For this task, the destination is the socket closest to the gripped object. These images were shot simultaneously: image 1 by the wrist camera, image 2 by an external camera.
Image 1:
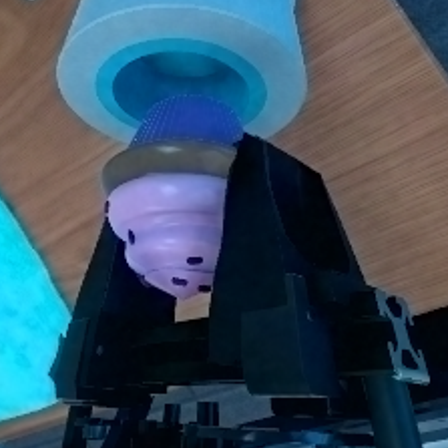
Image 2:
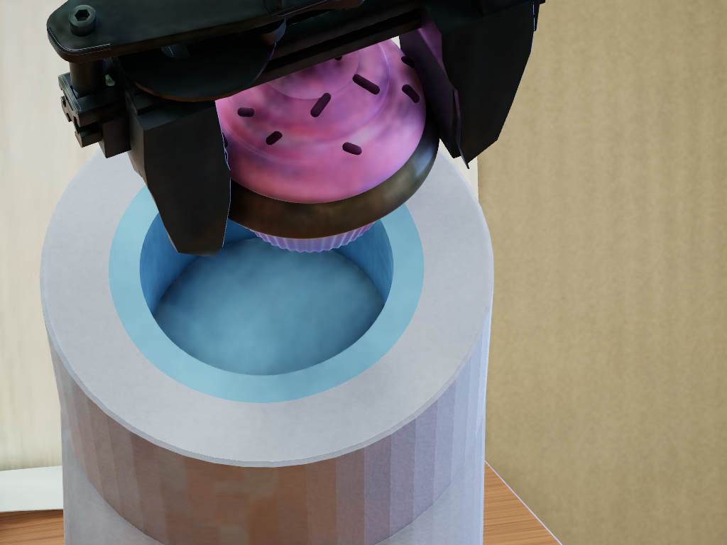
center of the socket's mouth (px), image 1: (181, 97)
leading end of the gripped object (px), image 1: (192, 119)
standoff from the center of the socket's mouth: 16.1 mm
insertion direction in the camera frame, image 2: [0.00, 0.53, 0.85]
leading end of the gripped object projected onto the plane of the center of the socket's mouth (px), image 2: (310, 235)
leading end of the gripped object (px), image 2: (309, 193)
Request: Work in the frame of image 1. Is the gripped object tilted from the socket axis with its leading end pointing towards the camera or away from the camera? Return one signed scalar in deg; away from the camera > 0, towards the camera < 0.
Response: +1
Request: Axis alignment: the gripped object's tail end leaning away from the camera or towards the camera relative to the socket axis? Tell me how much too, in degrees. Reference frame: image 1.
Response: towards, 1°
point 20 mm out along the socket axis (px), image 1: (177, 144)
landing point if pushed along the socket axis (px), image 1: (194, 81)
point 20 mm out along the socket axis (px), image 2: (263, 212)
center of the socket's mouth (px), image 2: (266, 265)
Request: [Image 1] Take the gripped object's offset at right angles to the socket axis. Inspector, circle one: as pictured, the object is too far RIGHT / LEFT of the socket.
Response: Right
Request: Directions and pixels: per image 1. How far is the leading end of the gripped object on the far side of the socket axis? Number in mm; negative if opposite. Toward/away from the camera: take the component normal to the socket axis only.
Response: -10.6
